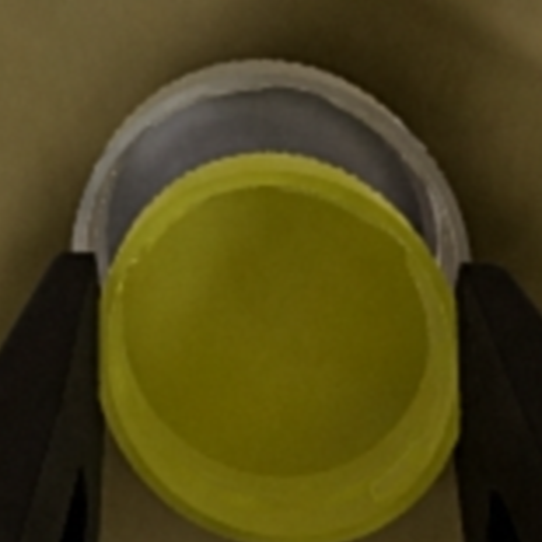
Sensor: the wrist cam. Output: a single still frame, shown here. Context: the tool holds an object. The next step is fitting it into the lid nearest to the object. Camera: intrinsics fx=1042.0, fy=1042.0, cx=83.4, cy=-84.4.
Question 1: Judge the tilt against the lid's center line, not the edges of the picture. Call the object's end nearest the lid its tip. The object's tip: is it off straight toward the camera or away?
Away, by 4.0°.
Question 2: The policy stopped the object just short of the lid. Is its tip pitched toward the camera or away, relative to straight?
Its tip is pitched away from the camera.
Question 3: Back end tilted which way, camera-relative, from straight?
Toward the camera.
